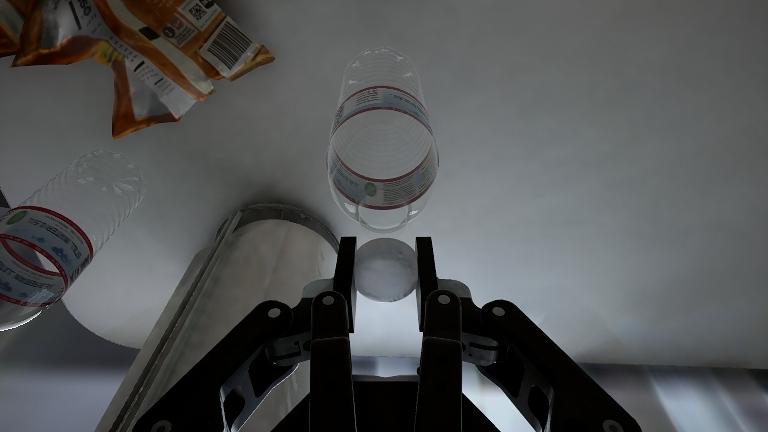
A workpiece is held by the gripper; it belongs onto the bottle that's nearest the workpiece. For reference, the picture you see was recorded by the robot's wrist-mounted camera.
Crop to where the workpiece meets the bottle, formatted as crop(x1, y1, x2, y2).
crop(340, 150, 480, 290)
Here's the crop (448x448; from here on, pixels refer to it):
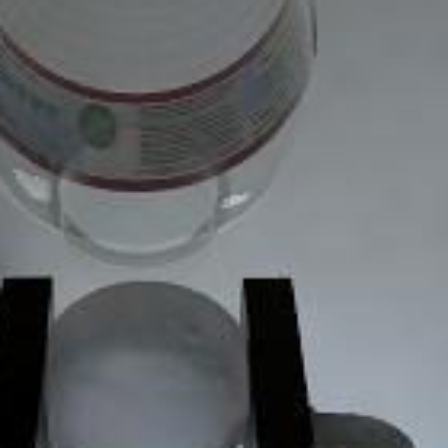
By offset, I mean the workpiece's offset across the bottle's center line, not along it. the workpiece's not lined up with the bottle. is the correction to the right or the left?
to the left
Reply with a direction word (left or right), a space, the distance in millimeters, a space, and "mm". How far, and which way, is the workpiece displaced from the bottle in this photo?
right 1.6 mm
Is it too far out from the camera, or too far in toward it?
Too far out from the camera, 6.8 mm.
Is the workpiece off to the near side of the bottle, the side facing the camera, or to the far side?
far
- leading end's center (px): [146, 361]
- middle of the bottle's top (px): [137, 233]
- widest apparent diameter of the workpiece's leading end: 208 px
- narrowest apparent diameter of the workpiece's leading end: 158 px
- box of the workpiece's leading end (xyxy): [41, 278, 249, 437]
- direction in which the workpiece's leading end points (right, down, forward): [0.01, -0.57, 0.82]
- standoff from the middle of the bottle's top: 20.2 mm
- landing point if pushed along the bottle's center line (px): [147, 271]
